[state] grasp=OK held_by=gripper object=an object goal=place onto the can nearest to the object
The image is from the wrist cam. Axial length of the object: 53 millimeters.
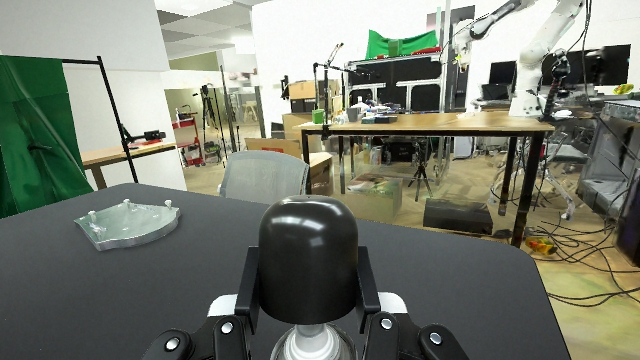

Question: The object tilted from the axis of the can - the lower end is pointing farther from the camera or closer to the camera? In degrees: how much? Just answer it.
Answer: closer, 13°
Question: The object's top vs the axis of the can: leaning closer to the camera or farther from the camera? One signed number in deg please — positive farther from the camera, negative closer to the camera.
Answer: 13
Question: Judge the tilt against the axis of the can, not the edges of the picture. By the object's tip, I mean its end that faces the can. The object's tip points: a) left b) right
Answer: a
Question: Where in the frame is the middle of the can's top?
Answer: (310, 324)
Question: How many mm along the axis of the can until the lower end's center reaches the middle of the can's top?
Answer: 16.1 mm
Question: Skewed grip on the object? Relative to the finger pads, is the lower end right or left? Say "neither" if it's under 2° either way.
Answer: neither
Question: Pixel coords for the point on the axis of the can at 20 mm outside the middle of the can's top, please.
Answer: (306, 294)
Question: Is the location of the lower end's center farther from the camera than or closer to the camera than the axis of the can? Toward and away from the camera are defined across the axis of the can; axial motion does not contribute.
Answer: farther
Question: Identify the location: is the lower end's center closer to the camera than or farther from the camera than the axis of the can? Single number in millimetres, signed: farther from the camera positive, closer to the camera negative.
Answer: 4.6
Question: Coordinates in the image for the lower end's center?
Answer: (308, 294)
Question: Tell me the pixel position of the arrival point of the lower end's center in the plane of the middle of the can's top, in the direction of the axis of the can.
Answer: (311, 317)
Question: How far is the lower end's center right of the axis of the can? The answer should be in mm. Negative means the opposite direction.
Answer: 0.9
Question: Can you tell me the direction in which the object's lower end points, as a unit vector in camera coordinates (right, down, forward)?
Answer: [-0.01, 1.00, 0.09]
